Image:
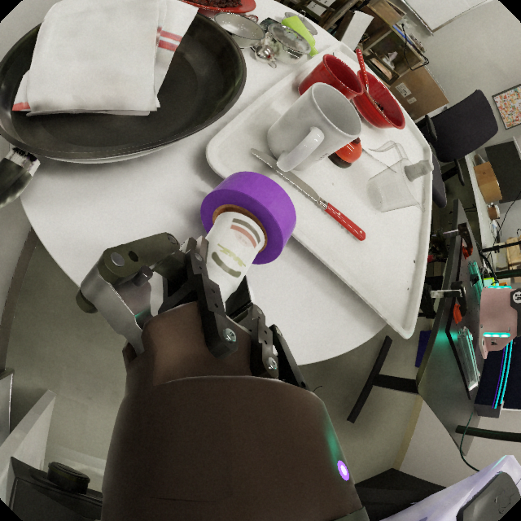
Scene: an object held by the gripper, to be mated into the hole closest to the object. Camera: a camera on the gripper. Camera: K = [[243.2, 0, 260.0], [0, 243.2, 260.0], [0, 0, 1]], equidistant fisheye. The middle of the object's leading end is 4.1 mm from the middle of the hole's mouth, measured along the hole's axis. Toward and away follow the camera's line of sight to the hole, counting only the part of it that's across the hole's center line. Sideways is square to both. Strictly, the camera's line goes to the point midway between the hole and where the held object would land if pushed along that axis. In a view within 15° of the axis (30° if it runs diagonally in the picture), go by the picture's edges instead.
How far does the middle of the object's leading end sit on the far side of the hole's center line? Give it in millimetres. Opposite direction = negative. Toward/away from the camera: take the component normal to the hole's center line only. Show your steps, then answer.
Leading end at (239, 232), hole at (238, 230)
Gap along the axis ≈ 4.1 mm
Pushed straight in, it lands at (242, 228)
Its miss has a component of 3.6 px to the near side
Scale that way ≈ 0.75 px/mm
Offset = 3.6 / 0.75 = 4.8 mm
So: -4.8
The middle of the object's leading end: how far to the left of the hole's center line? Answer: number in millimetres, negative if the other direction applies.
-1.4
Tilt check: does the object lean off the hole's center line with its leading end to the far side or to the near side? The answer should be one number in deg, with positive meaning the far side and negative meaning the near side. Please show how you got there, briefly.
Leading end at (239, 232)
30 mm back along its center line: (223, 259)
If it were straight, that would be at (220, 256)
The difference has a component of 0.7 px to the far side
At about 0.69 px/mm, that's 0.7 / 0.69 = 1.0 mm
Its tail end leans asin(1.0 / 30) = 2° that way, so its leading end points to the near side
So: -2
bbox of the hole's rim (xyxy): [214, 207, 264, 251]
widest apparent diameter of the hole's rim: 56 px
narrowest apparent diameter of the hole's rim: 36 px
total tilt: 6°
